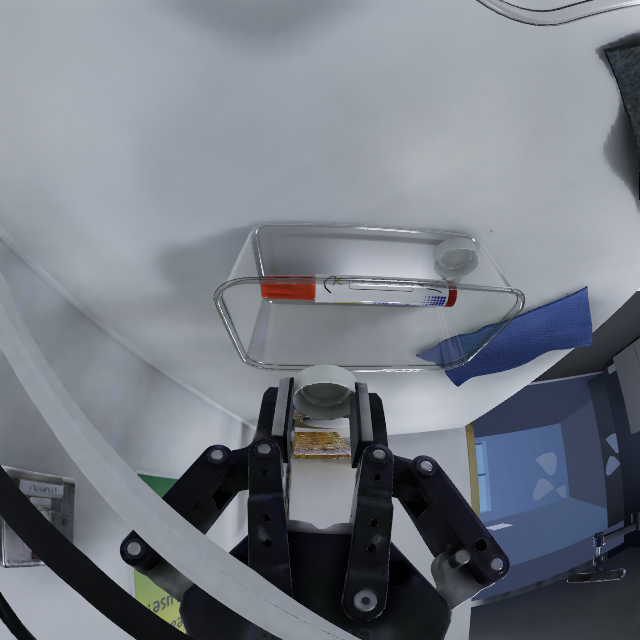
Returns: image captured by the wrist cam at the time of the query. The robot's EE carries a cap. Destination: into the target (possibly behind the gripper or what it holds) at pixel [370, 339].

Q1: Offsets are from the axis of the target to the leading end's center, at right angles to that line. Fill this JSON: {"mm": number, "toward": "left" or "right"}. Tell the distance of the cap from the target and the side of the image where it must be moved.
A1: {"mm": 25.5, "toward": "right"}
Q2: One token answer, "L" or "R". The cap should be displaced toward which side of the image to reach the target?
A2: R
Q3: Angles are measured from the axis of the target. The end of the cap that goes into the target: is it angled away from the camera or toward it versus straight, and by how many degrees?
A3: Away from the camera, 20°
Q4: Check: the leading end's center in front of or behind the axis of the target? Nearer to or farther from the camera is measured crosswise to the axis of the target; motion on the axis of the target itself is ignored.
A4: in front
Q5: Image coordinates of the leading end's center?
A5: [325, 385]
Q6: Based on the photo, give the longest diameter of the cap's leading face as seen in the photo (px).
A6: 64 px
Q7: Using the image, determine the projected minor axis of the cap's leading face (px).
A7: 39 px
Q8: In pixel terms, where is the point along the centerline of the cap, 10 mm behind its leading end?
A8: [325, 401]
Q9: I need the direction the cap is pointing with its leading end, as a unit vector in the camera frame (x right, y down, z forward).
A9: [0.02, -0.65, 0.76]
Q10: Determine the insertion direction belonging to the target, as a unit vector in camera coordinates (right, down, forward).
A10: [0.00, -0.87, 0.49]
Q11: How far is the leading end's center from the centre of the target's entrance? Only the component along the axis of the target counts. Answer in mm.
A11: 31.7 mm
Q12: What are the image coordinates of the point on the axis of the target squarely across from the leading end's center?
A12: [374, 391]
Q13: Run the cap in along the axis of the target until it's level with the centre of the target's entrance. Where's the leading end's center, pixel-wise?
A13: [325, 329]
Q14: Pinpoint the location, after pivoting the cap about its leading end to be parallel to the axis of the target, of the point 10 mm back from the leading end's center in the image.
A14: [325, 404]
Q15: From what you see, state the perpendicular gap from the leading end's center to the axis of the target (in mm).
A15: 30.2 mm
